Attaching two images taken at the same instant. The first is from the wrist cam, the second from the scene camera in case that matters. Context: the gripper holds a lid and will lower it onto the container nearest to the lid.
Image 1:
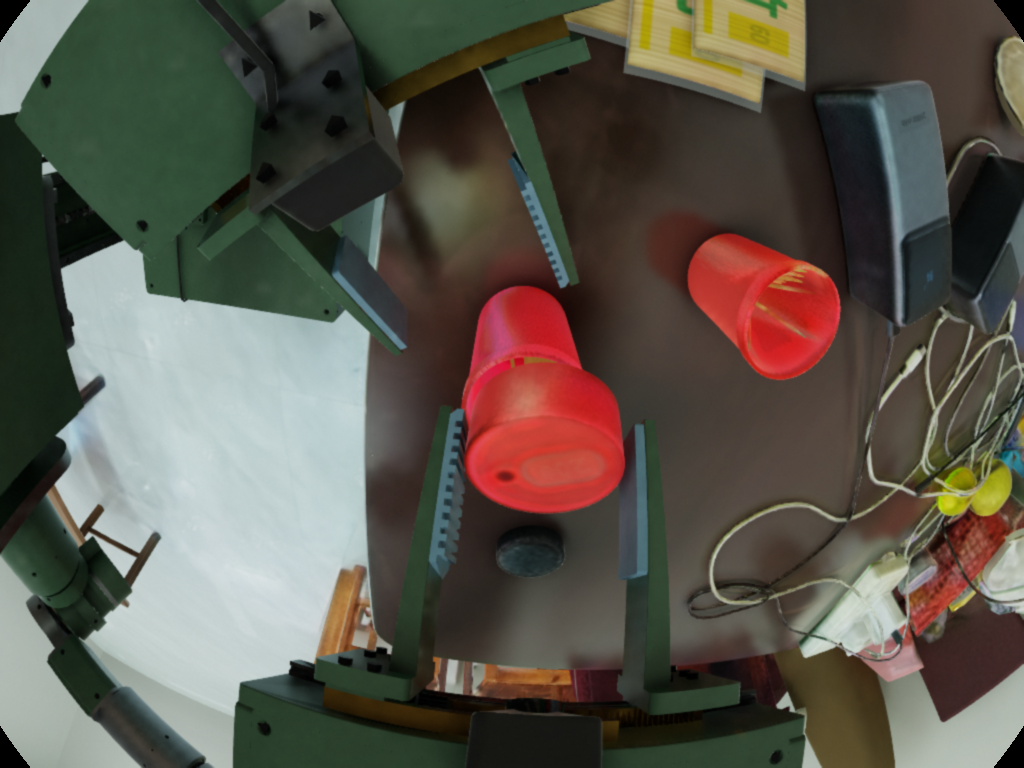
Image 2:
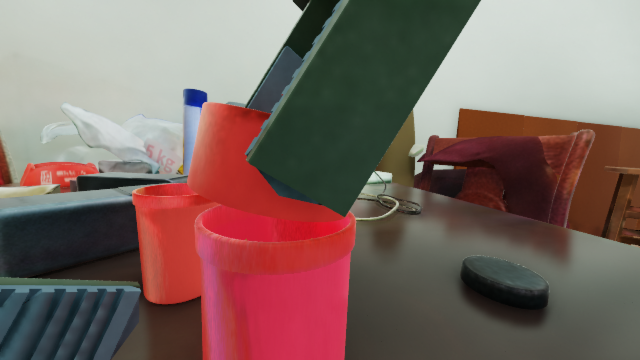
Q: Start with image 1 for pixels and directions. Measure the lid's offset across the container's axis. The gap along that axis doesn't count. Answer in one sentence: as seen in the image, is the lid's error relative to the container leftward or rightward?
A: Its error is rightward.
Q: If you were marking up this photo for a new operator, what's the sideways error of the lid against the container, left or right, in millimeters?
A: Right, 6 mm
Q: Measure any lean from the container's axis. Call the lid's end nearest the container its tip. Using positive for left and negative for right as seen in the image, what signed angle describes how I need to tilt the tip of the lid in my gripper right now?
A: 6°
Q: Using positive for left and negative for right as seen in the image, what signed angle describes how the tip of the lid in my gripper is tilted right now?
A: -6°
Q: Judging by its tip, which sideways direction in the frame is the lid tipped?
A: Right
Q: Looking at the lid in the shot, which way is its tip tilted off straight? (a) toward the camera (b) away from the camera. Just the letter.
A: a
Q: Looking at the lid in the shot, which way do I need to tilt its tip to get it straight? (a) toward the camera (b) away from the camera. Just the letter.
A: b
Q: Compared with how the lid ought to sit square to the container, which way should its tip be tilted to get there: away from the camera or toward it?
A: Away from the camera
